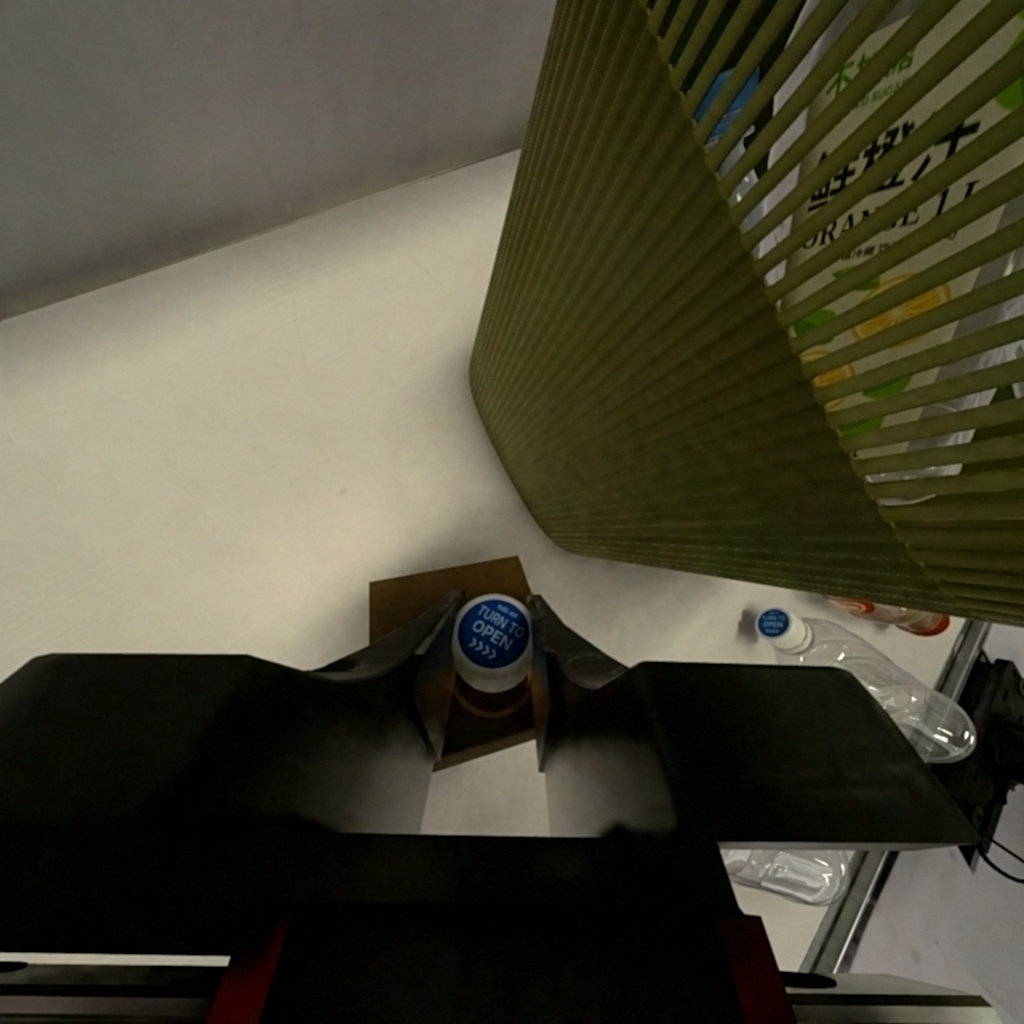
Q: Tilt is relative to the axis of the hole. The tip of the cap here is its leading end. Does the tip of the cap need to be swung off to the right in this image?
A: No.

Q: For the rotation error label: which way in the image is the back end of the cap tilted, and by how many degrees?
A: Left, 3°
